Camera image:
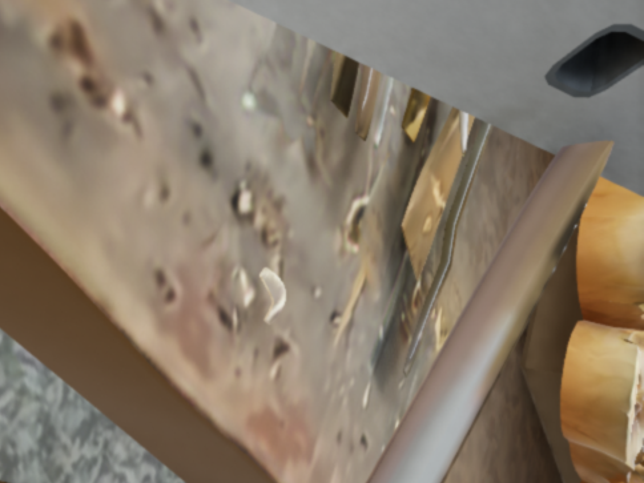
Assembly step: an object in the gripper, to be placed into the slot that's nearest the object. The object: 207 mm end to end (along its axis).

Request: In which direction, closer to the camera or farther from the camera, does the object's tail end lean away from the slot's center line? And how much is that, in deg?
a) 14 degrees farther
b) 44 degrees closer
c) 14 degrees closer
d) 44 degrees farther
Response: a

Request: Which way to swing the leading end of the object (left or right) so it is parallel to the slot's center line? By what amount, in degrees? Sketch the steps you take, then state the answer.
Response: Leading end at (586, 144)
30 mm back along its center line: (434, 425)
If it were straight, that would be at (532, 452)
The difference has a component of 105.5 px left
At about 12.24 px/mm, that's 105.5 / 12.24 = 8.6 mm
Its tail end leans asin(8.6 / 30) = 17° that way, so its leading end points right
=> 17 degrees left

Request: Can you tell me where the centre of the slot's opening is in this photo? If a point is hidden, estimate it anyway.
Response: (600, 62)

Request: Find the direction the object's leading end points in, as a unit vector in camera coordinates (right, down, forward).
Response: [0.51, -0.85, 0.12]

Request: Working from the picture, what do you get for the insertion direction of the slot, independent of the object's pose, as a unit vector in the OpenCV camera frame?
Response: [0.31, -0.84, 0.44]

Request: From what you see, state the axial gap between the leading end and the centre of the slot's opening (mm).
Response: 9.8

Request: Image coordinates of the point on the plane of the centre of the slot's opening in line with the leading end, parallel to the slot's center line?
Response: (601, 62)

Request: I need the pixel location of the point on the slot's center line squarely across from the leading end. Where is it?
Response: (585, 144)
